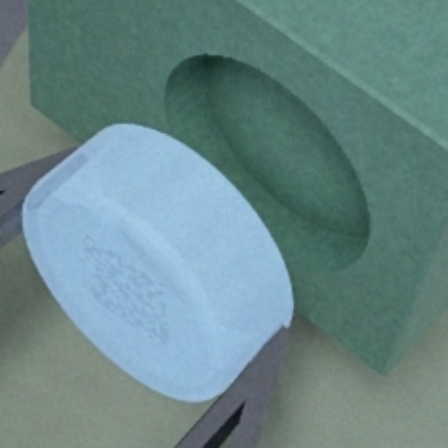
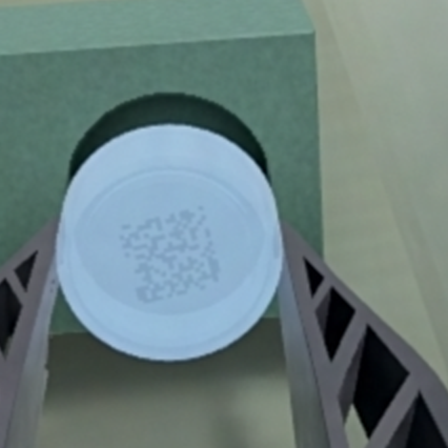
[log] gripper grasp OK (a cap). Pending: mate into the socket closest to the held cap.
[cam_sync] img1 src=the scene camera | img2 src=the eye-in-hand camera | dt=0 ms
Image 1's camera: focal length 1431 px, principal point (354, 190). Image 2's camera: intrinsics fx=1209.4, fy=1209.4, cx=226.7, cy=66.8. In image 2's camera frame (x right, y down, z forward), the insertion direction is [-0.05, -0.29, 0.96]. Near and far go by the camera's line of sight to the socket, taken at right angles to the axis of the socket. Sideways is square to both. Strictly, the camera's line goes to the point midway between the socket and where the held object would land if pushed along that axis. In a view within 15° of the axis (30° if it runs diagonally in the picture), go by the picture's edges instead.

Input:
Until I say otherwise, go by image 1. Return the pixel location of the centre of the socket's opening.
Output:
(263, 167)
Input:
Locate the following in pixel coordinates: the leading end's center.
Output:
(189, 235)
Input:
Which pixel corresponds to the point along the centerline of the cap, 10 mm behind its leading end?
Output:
(131, 286)
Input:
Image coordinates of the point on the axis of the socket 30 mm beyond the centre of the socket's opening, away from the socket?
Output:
(95, 319)
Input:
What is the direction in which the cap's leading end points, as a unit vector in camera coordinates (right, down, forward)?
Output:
[0.61, -0.57, 0.55]
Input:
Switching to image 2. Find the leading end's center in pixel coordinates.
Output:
(169, 226)
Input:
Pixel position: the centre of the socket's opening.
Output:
(168, 190)
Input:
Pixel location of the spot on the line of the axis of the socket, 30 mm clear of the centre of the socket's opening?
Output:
(169, 273)
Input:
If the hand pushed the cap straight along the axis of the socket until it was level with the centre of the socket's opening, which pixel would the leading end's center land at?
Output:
(169, 190)
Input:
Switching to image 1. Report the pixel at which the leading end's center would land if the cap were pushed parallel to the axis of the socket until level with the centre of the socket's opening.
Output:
(264, 168)
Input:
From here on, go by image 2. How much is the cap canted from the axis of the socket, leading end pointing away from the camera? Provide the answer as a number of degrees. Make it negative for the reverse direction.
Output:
1
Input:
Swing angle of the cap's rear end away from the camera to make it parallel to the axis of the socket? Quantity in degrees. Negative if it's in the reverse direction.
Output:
1
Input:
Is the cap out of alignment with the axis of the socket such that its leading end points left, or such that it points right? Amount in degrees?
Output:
0°
